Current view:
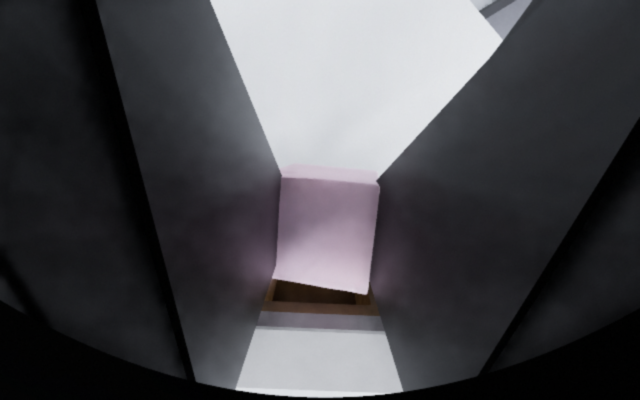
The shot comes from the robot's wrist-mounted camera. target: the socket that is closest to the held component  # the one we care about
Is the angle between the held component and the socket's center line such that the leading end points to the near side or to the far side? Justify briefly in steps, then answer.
Leading end at (321, 261)
30 mm back along its center line: (327, 183)
If it were straight, that would be at (326, 187)
The difference has a component of 4.5 px to the far side
At about 1.0 px/mm, that's 4.5 / 1.0 = 4.5 mm
Its tail end leans asin(4.5 / 30) = 9° that way, so its leading end points to the near side
Answer: Near side

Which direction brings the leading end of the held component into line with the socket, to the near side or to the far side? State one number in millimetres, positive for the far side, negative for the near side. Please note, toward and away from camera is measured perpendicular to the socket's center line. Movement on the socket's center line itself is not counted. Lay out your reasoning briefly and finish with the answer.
Leading end at (321, 261), socket at (316, 268)
Gap along the axis ≈ 3.5 mm
Pushed straight in, it lands at (320, 269)
Its miss has a component of 0.8 px to the near side
Scale that way ≈ 1.68 px/mm
Offset = 0.8 / 1.68 = 0.5 mm
Answer: 0.5

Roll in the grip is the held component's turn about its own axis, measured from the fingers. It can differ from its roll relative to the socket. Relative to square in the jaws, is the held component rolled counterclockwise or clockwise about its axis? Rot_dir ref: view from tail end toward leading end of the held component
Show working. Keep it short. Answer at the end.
Across its leading end, its midline runs from (277, 254) to (368, 268)
Square in the fingers, that would run from (274, 258) to (367, 264)
So it's rolled about 11° clockwise
Answer: Clockwise

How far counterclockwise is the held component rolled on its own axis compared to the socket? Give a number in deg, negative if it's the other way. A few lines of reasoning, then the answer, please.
Across its leading end, its midline runs from (277, 254) to (368, 268)
Matched to the socket, that would run from (274, 258) to (367, 264)
So it's rolled about 11° clockwise
Answer: -11

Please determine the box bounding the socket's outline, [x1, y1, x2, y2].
[259, 240, 372, 305]

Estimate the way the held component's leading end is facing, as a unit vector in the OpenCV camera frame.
[-0.07, 0.96, 0.25]

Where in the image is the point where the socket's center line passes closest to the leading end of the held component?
(317, 260)
